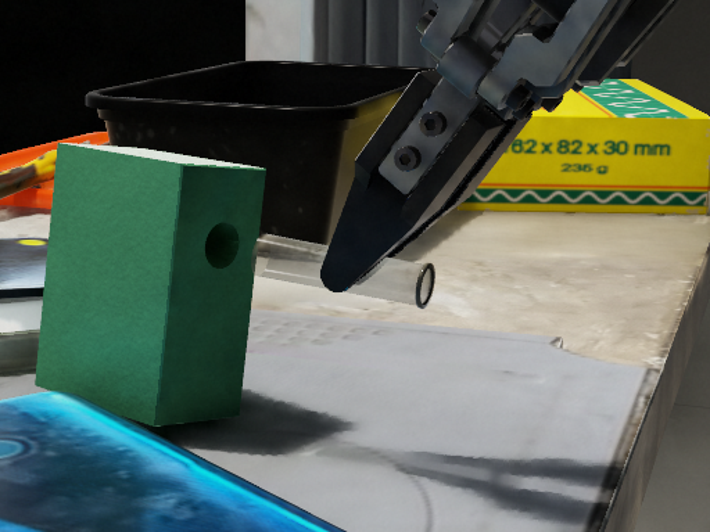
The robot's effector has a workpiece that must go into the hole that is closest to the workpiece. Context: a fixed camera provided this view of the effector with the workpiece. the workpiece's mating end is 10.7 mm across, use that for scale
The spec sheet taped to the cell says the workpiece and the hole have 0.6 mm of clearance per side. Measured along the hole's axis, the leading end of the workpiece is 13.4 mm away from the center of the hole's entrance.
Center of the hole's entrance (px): (222, 245)
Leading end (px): (260, 254)
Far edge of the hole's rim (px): (238, 249)
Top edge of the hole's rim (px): (227, 222)
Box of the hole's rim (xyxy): [204, 222, 239, 268]
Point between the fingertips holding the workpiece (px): (333, 287)
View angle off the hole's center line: 45°
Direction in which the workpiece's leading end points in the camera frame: [-0.92, -0.17, 0.35]
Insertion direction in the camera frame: [-0.75, -0.16, 0.64]
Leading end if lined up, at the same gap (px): (259, 253)
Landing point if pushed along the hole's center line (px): (223, 246)

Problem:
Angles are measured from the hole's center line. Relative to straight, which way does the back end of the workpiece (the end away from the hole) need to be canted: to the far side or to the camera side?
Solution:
Camera side
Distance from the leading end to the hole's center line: 0.6 mm
